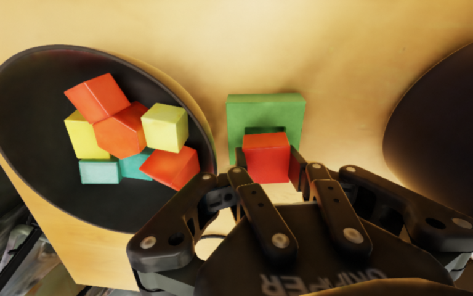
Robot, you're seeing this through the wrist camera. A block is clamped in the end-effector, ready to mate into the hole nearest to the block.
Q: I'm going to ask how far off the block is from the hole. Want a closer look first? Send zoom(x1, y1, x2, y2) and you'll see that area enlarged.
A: zoom(220, 90, 320, 190)
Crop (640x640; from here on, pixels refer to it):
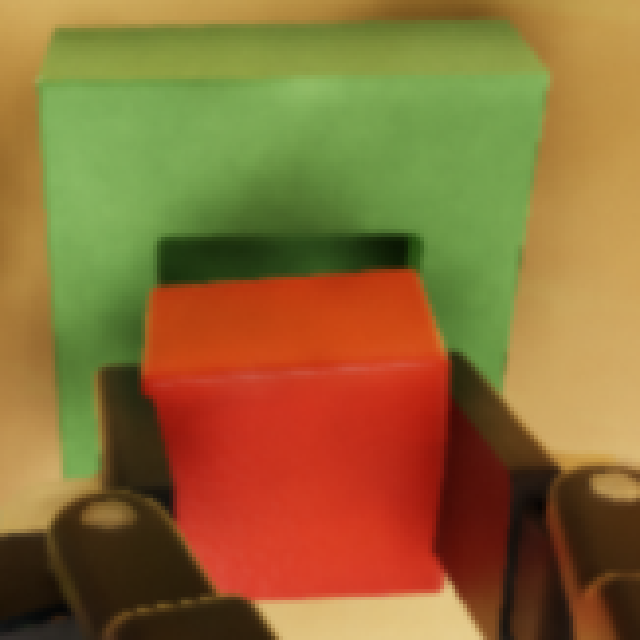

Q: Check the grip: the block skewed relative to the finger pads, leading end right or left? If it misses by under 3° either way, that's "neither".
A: Right

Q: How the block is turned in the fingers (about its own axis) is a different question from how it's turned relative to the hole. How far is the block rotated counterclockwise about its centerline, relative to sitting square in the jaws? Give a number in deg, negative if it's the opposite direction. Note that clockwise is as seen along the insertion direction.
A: 6

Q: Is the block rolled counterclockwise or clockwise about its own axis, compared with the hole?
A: Counterclockwise

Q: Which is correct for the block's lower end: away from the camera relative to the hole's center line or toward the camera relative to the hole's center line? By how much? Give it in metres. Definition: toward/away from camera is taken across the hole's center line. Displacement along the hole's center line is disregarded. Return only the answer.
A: Away, 0.0015 m

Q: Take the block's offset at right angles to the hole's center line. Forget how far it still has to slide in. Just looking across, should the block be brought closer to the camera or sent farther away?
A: closer

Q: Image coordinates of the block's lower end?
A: [287, 388]

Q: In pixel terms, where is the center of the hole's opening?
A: [284, 348]

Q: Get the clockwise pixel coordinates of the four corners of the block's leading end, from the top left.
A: [147, 285], [418, 264], [417, 484], [171, 498]

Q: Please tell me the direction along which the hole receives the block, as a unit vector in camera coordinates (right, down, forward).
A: [0.06, -0.52, 0.85]

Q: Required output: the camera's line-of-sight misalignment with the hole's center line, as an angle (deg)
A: 30°

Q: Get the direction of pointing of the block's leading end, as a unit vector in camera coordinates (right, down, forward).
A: [0.07, -0.49, 0.87]

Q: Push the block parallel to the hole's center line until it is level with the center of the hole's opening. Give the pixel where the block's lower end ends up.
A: [283, 357]

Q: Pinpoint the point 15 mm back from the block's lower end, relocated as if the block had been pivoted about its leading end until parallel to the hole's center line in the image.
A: [295, 449]
